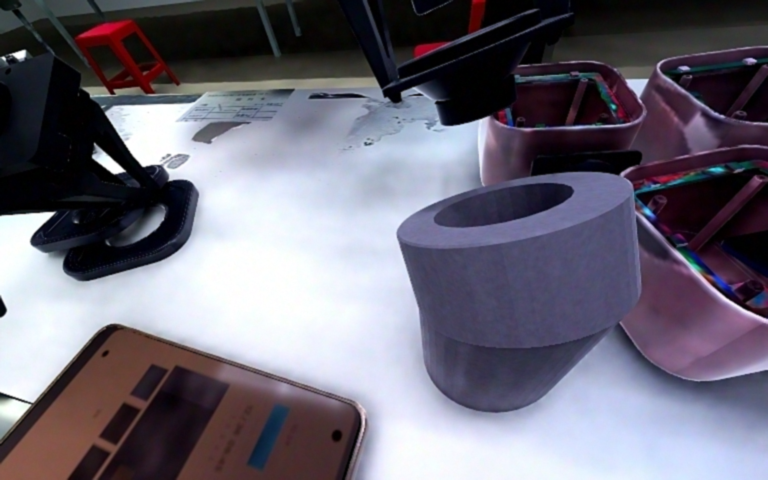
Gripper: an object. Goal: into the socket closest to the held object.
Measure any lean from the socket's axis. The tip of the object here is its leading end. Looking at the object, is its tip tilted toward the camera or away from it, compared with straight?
away

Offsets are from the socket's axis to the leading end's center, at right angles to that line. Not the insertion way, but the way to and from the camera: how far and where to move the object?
21 mm closer to the camera

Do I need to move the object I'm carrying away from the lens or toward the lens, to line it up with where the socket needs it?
I need to move it toward the lens.

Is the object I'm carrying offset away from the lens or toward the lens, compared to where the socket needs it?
It's offset away from the lens.
